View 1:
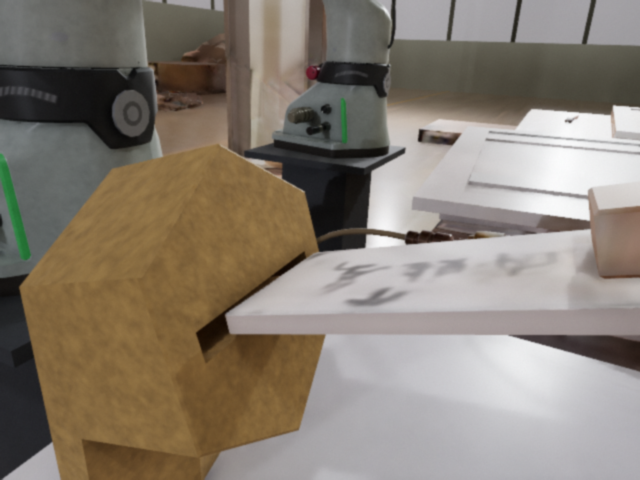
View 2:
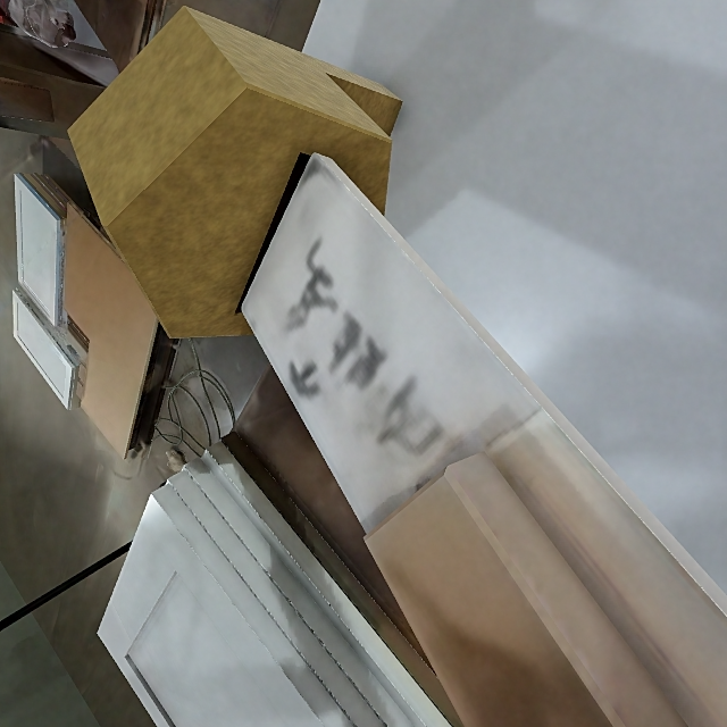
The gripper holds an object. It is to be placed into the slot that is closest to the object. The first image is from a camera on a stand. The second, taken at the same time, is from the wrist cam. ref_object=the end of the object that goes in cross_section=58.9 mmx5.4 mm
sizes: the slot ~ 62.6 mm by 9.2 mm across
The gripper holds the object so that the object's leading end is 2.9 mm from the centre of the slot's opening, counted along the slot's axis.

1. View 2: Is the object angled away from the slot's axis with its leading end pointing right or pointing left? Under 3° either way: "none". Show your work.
Leading end at [279, 239]
50 mm back along its center line: [358, 356]
If it were straight, that would be at [356, 357]
The difference has a component of 2.5 px right
At about 3.79 px/mm, that's 2.5 / 3.79 = 0.7 mm
Its back end leans asin(0.7 / 50) = 1° that way, so its leading end points left
Final answer: none

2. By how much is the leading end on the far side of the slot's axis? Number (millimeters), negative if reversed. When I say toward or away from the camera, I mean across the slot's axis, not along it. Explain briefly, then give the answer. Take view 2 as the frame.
View 2: leading end at [279, 239], slot at [274, 246]
View 1: leading end at [277, 286], slot at [263, 297]
Let g be the gap along the axis, d the offset away from view 2's camera, and s the offset to the right in view 2
s ≈ 2.5 mm
In view 2 it looks -1.1 mm out along the axis: 0.71 g + 0.71 d - 0.01 s = -1.1
In view 1 it looks 4.6 mm out along the axis: 0.82 g - 0.19 d + 0.54 s = 4.6
Solving: g = 2.9 mm, d = -4.4 mm
Final answer: -4.4

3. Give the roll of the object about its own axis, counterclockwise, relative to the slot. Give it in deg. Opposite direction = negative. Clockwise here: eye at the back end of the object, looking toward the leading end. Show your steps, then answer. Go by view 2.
Across its leading end, its midline runs from [246, 307] to [321, 152]
Matched to the slot, that would run from [250, 307] to [316, 151]
So it's rolled about 3° clockwise
Final answer: -3

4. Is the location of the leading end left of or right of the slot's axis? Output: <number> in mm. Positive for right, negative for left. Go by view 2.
+2.5
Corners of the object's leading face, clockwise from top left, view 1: [220, 315], [314, 252], [317, 266], [225, 333]
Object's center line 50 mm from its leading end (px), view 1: [431, 279]
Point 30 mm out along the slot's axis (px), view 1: [349, 294]
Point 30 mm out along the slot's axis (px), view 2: [315, 310]
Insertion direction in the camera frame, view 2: [-0.49, -0.75, 0.44]
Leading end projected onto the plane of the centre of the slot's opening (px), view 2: [275, 233]
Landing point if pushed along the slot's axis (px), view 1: [269, 287]

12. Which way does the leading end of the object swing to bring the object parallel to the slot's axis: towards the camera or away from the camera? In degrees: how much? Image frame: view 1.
Away, 1°

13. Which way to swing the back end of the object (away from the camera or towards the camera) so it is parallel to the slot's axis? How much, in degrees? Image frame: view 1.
Towards, 1°
